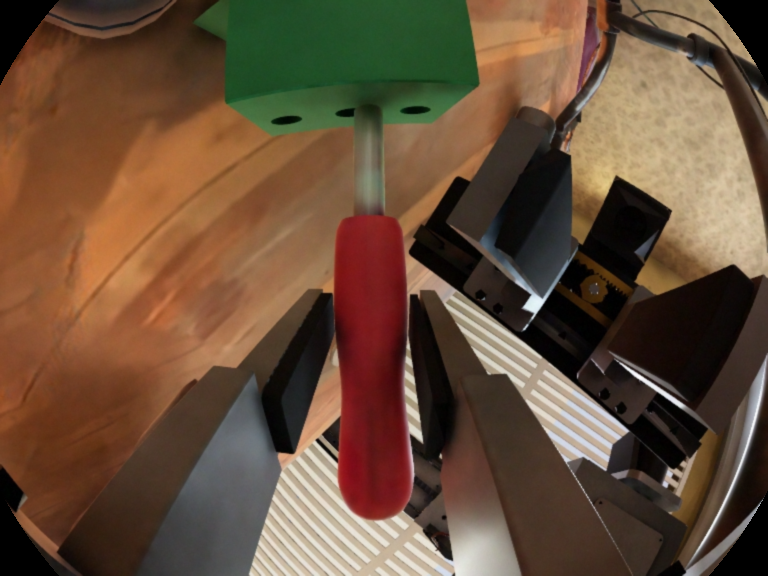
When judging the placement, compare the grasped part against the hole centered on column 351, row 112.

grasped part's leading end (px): (368, 111)
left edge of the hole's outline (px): (334, 114)
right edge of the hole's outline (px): (367, 111)
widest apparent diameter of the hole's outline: 32 px
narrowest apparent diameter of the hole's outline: 8 px
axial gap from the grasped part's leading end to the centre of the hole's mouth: 1.9 mm
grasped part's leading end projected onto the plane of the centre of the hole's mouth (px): (368, 104)
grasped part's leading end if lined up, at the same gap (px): (351, 118)
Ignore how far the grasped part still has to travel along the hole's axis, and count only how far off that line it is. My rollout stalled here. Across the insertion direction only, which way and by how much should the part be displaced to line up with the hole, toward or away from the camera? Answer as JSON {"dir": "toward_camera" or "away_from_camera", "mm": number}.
{"dir": "away_from_camera", "mm": 7.1}
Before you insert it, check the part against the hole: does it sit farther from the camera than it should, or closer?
Closer
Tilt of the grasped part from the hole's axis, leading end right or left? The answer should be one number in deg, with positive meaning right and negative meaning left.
4
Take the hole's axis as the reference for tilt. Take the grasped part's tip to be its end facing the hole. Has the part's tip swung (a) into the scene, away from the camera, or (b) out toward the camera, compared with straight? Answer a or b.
a
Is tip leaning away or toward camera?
away
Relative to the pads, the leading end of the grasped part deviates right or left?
left
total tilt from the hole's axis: 17 deg
